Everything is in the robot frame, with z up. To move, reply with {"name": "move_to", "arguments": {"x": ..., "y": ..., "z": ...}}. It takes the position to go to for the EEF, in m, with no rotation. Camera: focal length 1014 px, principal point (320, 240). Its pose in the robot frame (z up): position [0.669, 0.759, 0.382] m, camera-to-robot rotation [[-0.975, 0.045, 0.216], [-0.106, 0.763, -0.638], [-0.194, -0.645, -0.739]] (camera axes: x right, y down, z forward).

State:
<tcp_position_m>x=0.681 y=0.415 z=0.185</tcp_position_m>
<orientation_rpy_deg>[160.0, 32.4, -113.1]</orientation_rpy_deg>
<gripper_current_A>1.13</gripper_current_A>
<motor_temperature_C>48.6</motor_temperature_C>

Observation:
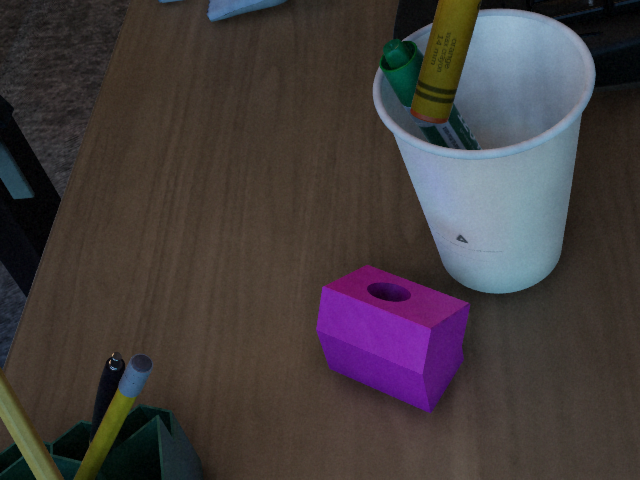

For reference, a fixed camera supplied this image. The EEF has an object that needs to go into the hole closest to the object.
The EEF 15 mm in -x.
{"name": "move_to", "arguments": {"x": 0.666, "y": 0.415, "z": 0.185}}
